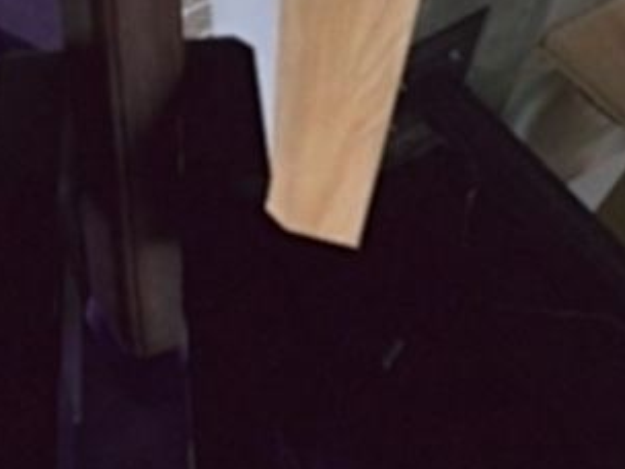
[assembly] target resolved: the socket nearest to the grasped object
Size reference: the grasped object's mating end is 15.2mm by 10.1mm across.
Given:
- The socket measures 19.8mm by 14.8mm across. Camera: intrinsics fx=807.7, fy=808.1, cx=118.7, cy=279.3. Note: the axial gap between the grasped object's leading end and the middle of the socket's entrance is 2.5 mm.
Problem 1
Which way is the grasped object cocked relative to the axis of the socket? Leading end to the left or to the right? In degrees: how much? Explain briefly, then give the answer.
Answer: Leading end at (141, 328)
30 mm back along its center line: (127, 131)
If it were straight, that would be at (135, 201)
The difference has a component of 6.0 px to the left
At about 9.22 px/mm, that's 6.0 / 9.22 = 0.7 mm
Its tail end leans asin(0.7 / 30) = 1° that way, so its leading end points to the right
Answer: right, 1°

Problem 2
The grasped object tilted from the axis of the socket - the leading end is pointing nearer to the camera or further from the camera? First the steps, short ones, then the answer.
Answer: Leading end at (141, 328)
30 mm back along its center line: (127, 131)
If it were straight, that would be at (135, 201)
The difference has a component of 82.7 px further from the camera
At about 7.39 px/mm, that's 82.7 / 7.39 = 11.2 mm
Its tail end leans asin(11.2 / 30) = 22° that way, so its leading end points nearer to the camera
Answer: nearer

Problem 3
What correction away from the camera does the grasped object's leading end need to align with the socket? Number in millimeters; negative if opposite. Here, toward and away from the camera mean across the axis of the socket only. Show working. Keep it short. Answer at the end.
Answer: Leading end at (141, 328), socket at (153, 334)
Gap along the axis ≈ 2.5 mm
Pushed straight in, it lands at (141, 336)
Its miss has a component of 2.1 px nearer to the camera
Scale that way ≈ 6.52 px/mm
Offset = 2.1 / 6.52 = 0.3 mm
Answer: +0.3

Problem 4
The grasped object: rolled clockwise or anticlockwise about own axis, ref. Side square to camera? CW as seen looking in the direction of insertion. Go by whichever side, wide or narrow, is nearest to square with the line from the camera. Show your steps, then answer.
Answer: Across its leading end, its midline runs from (112, 338) to (169, 318)
Square to the camera, that would run from (110, 330) to (172, 326)
So it's rolled about 21° anticlockwise
Answer: anticlockwise

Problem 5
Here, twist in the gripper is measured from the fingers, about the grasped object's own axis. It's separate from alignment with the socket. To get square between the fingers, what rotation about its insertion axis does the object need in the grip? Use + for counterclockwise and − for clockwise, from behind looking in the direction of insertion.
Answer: -24°

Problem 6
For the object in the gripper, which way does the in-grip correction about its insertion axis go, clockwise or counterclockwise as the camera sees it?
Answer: clockwise

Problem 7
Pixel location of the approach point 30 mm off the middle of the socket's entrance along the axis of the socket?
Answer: (150, 212)

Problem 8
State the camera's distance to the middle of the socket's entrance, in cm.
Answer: 11.3 cm

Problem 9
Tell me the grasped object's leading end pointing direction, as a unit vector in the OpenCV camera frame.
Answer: [0.07, 0.78, 0.62]

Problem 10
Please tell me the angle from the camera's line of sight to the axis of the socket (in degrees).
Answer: 26°
